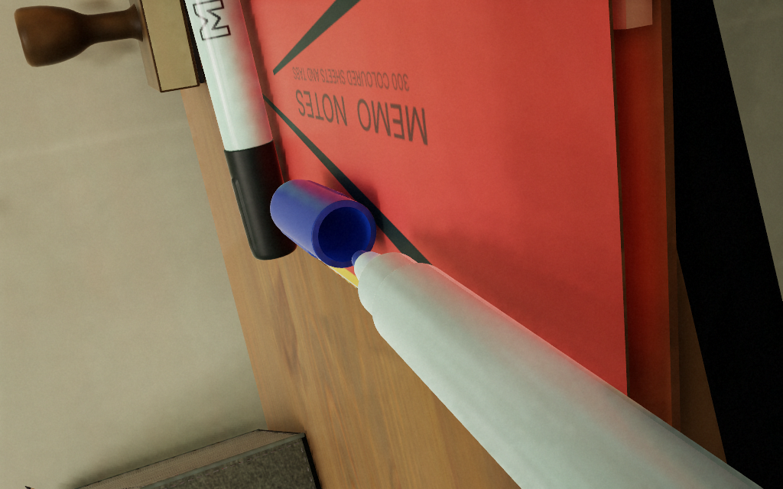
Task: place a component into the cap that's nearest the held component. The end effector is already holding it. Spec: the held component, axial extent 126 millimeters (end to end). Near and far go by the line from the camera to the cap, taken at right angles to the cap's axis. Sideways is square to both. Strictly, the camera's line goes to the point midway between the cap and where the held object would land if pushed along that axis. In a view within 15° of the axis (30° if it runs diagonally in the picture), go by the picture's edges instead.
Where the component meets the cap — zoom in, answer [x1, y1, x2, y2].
[250, 190, 430, 370]
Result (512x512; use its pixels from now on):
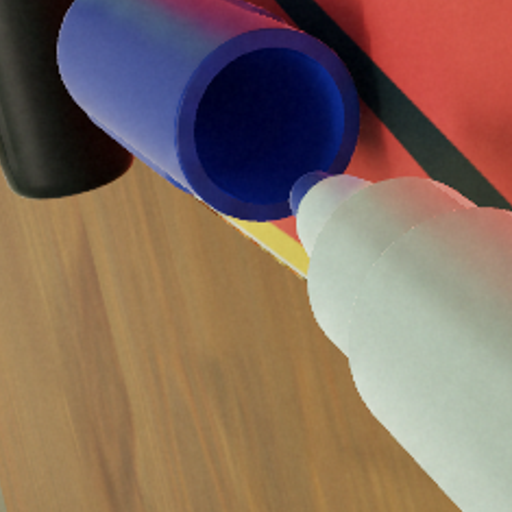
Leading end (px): (312, 195)
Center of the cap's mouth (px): (270, 126)
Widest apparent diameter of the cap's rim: 161 px
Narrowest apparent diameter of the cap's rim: 145 px
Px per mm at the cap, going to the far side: 12.0
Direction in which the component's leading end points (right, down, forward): [-0.34, -0.24, 0.91]
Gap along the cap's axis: 15.7 mm
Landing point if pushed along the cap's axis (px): (232, 145)
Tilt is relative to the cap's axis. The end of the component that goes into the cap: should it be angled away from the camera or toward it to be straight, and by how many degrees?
Toward the camera, 3°
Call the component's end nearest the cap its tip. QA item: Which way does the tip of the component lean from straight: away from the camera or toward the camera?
The tip leans 3° away from the camera.
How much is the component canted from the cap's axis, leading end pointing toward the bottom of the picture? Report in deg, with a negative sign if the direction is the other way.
-3
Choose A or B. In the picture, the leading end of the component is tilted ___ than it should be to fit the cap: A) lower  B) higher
B
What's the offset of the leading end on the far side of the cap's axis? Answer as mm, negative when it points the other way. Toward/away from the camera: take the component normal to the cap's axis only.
-1.9
